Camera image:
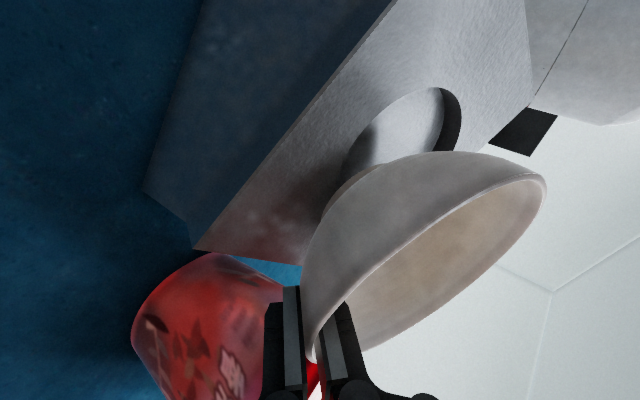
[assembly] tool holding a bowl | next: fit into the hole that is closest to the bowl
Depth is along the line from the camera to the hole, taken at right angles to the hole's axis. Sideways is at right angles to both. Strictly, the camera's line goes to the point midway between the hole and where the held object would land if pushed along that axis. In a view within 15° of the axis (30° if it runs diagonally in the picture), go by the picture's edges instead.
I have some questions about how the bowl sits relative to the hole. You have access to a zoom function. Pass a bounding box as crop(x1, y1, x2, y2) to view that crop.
crop(220, 10, 580, 370)
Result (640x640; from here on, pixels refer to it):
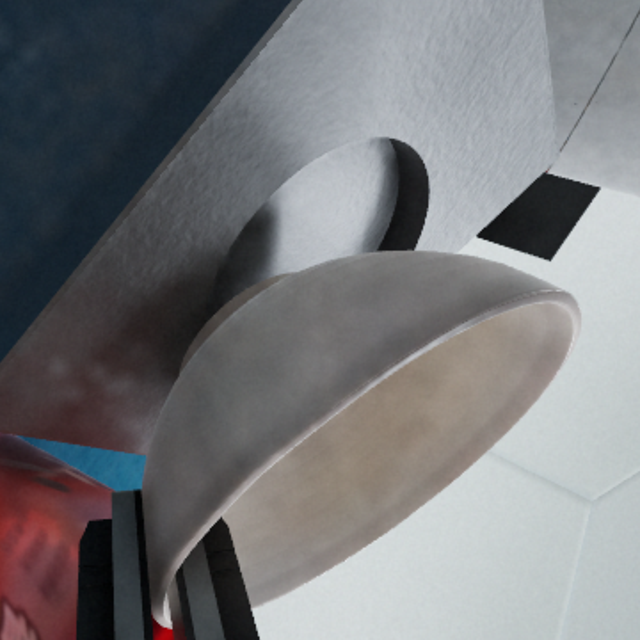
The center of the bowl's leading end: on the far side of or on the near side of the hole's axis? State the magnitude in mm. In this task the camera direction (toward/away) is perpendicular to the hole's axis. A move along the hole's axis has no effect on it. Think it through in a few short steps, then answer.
Leading end at [257, 347], hole at [321, 272]
Gap along the axis ≈ 3.5 mm
Pushed straight in, it lands at [251, 340]
Its miss has a component of 3.4 px to the far side
Scale that way ≈ 1.8 px/mm
Offset = 3.4 / 1.8 = 1.9 mm
Final answer: Far side, 1.9 mm
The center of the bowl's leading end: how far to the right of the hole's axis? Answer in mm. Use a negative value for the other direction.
-28.9
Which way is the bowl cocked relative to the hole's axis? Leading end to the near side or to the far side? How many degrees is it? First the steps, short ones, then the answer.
Leading end at [257, 347]
50 mm back along its center line: [367, 482]
If it were straight, that would be at [366, 482]
The difference has a component of 0.7 px to the far side
At about 1.16 px/mm, that's 0.7 / 1.16 = 0.6 mm
Its back end leans asin(0.6 / 50) = 1° that way, so its leading end points to the near side
Final answer: Near side, 1°
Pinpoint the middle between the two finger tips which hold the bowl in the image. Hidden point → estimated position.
[153, 538]
